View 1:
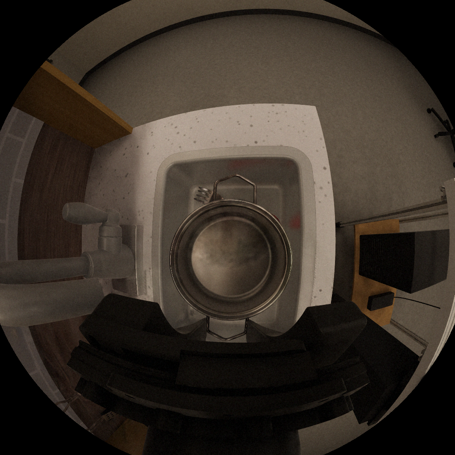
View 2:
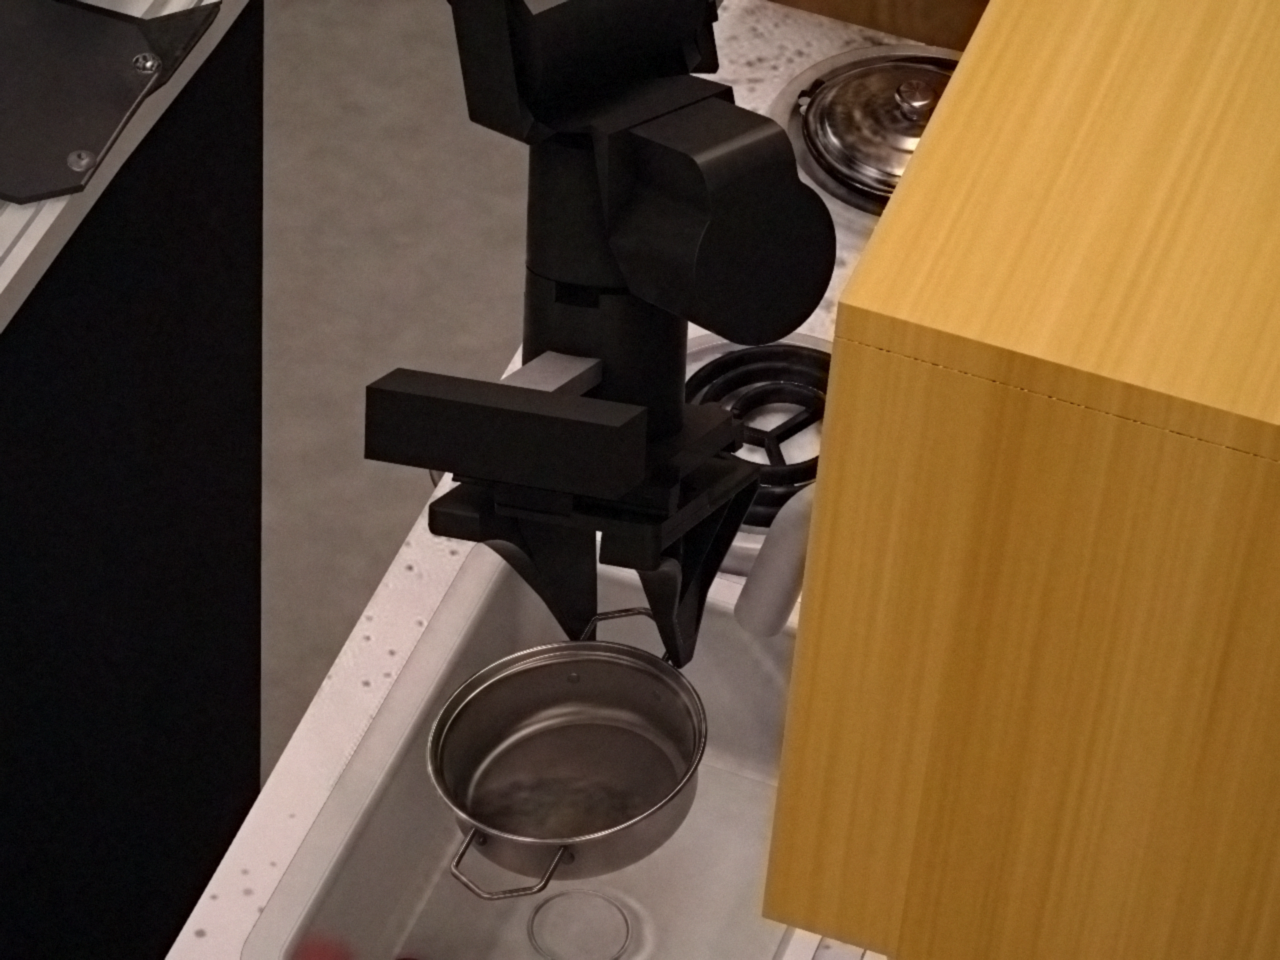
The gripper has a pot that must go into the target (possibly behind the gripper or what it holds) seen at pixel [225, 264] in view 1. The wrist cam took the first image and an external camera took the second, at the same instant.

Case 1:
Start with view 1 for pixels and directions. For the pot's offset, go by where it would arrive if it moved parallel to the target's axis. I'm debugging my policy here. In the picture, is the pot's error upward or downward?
Upward
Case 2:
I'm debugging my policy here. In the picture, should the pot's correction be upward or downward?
Downward
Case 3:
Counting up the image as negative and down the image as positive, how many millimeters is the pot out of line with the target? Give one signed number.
-7.9 mm
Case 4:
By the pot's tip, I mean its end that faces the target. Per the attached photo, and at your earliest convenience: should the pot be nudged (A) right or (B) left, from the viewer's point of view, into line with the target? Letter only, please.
B
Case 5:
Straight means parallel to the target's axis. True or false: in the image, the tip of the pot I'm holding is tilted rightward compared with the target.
False
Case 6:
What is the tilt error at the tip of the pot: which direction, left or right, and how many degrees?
Left, 10°
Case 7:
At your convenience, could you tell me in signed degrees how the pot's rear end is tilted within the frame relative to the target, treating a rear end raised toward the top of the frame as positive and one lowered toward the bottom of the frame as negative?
+2°
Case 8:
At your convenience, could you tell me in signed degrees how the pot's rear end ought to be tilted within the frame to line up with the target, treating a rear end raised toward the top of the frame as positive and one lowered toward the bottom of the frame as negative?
-2°
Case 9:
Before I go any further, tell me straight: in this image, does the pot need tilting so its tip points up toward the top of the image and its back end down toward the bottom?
Yes
